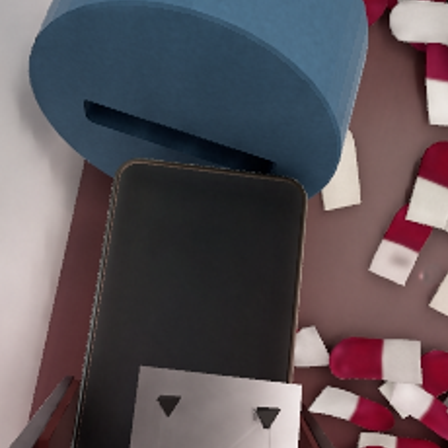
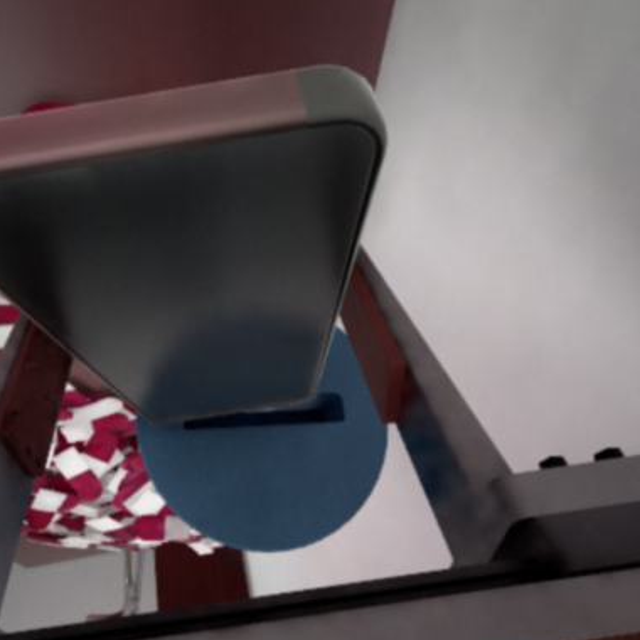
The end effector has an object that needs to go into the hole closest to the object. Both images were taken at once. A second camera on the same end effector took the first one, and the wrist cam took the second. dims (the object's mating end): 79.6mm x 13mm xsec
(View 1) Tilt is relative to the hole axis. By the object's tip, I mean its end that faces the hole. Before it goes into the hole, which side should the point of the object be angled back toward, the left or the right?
It should be angled back toward the right.
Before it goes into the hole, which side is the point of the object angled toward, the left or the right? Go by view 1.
It's angled toward the left.
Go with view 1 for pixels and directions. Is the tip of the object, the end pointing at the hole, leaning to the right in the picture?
No
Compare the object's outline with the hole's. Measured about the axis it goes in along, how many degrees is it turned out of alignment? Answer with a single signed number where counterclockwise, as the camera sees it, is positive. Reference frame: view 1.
+4 degrees
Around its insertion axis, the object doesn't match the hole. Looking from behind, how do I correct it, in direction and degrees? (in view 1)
Clockwise by 4°
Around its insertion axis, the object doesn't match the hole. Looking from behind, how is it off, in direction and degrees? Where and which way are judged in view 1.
Counter-clockwise by 4°
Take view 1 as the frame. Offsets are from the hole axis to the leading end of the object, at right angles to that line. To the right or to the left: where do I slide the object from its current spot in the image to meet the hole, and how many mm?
To the left, 17.0 mm
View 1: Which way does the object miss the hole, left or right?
right
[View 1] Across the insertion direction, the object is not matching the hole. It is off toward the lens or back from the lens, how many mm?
Back from the lens, 3.3 mm.
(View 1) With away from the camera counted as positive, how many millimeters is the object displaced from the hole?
3.3 mm
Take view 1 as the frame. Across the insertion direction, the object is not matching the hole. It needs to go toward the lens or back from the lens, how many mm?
Toward the lens, 3.3 mm.
